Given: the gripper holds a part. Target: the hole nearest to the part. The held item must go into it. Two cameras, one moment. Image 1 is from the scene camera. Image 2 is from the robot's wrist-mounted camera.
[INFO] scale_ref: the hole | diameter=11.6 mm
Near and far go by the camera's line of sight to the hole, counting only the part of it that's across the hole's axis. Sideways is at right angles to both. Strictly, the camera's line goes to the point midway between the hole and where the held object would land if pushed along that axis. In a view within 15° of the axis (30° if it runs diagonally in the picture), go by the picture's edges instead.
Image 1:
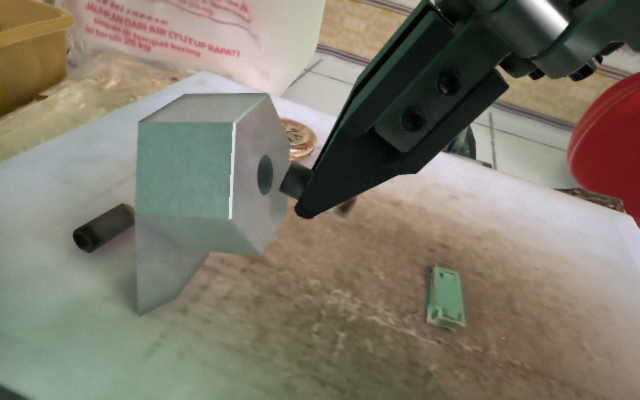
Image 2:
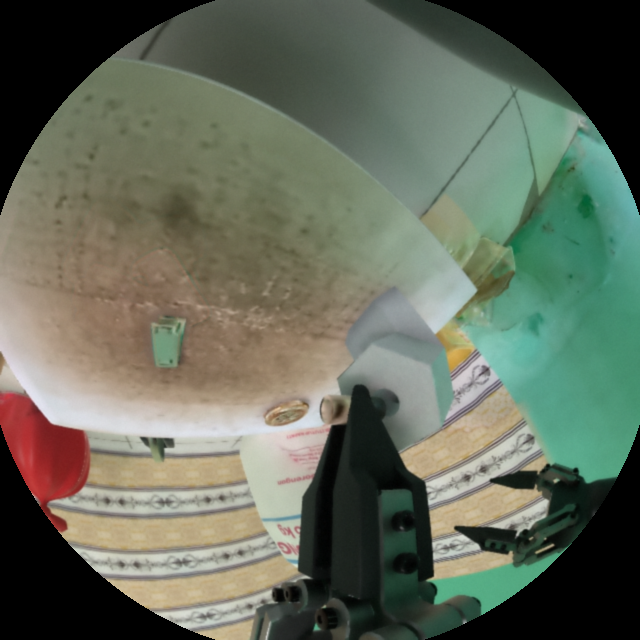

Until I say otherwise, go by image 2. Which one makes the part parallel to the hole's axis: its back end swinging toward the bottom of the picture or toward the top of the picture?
Down

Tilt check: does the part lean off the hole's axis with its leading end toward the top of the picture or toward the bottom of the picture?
Down

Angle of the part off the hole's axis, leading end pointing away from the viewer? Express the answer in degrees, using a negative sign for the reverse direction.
-4

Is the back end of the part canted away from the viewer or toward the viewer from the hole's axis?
Away
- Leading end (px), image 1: [285, 175]
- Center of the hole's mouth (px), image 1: [265, 175]
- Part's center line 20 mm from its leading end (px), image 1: [348, 206]
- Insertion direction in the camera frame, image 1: [-0.96, -0.05, 0.26]
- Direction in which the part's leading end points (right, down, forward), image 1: [-0.90, -0.43, -0.12]
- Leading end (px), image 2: [377, 409]
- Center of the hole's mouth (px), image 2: [385, 402]
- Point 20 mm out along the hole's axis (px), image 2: [357, 427]
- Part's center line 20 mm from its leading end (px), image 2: [327, 409]
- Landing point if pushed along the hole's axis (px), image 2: [384, 403]
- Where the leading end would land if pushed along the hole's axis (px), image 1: [265, 174]
